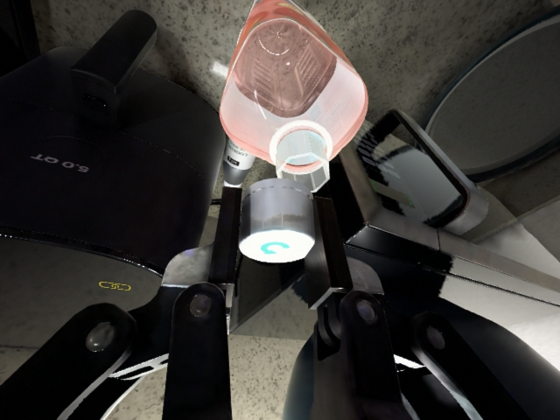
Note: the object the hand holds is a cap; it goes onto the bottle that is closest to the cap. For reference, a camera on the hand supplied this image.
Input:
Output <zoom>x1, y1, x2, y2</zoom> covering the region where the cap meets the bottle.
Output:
<zoom>210, 110, 390, 290</zoom>
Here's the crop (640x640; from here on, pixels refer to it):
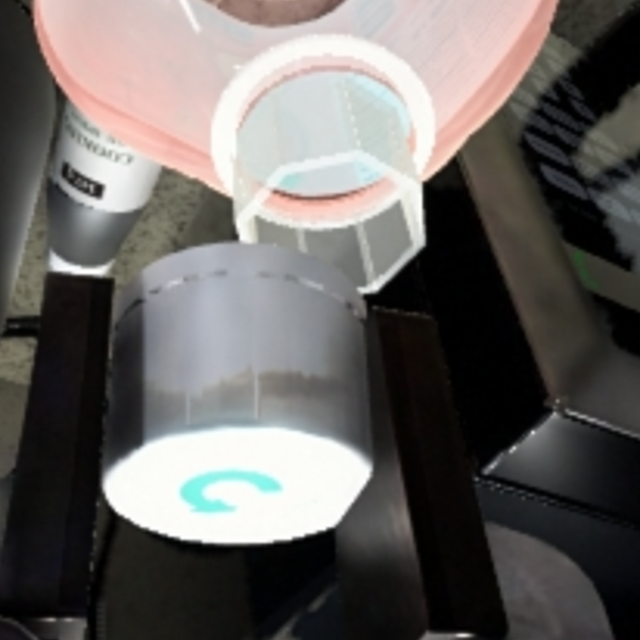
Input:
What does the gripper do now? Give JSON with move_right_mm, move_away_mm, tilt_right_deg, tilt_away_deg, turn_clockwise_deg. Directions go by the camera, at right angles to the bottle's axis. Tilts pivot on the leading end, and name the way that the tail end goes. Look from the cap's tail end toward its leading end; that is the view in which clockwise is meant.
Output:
{"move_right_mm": 12.6, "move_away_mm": -3.4, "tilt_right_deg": 3, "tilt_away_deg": -7, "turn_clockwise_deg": 0}
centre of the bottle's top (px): (331, 232)
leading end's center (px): (241, 323)
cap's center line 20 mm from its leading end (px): (242, 471)
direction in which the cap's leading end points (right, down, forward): [-0.01, -0.83, 0.56]
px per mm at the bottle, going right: 7.8
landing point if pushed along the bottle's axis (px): (237, 264)
